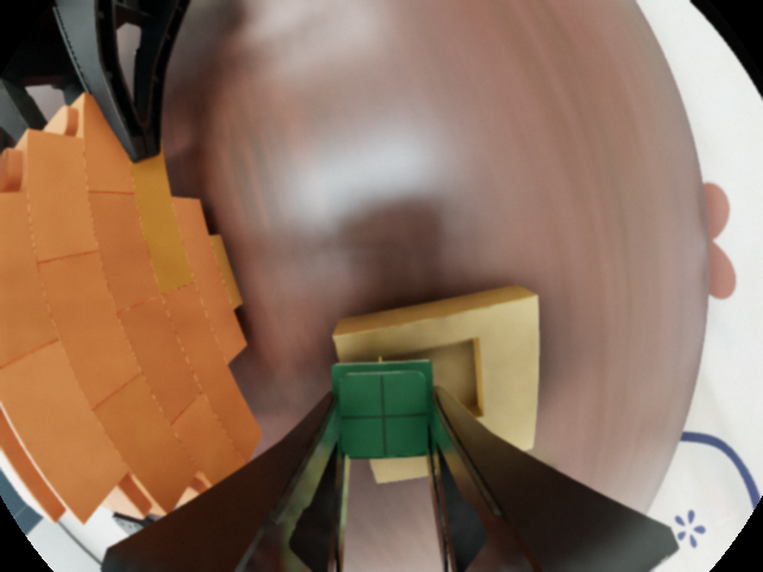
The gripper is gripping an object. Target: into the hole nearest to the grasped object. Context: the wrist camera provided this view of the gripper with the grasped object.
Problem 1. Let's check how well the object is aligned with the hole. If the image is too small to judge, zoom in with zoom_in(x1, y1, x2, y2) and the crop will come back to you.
zoom_in(180, 162, 590, 572)
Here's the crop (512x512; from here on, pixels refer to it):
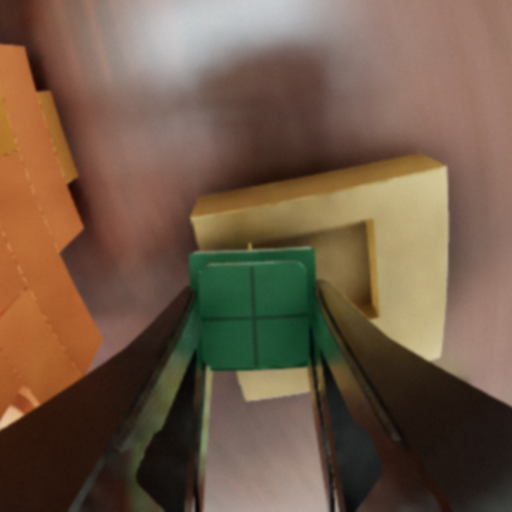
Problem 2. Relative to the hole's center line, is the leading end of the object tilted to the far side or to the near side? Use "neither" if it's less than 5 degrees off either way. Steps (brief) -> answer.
If it were straight, the object would be seen about 35° from end-on
It's seen about 12° from end-on
Its tail end leans 35 - 12 = 23° to the near side, so its leading end points to the far side
=> Far side
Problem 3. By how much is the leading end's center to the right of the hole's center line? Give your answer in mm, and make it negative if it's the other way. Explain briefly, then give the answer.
Leading end at [254, 305], hole at [319, 284]
Gap along the axis ≈ 10.8 mm
Pushed straight in, it lands at [254, 285]
Its miss has a component of 64.6 px left
Scale that way ≈ 3.35 px/mm
Offset = 64.6 / 3.35 = 19.3 mm
=> -19.3
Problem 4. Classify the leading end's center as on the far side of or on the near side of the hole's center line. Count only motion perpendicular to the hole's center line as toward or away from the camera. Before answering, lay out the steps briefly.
Leading end at [254, 305], hole at [319, 284]
Gap along the axis ≈ 10.8 mm
Pushed straight in, it lands at [254, 285]
Its miss has a component of 11.4 px to the near side
Scale that way ≈ 2.77 px/mm
Offset = 11.4 / 2.77 = 4.1 mm
=> Near side
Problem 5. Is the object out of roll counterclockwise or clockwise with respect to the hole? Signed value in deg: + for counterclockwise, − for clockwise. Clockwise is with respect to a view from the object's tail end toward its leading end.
-8
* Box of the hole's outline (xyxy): [248, 218, 379, 340]
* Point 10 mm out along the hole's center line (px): [325, 303]
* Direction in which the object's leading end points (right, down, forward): [0.02, 0.19, 0.98]
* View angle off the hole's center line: 34 degrees
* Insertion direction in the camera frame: [-0.01, -0.21, 0.98]
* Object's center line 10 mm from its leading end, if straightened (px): [255, 327]
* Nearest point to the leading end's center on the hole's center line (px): [325, 304]
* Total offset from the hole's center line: 19.7 mm
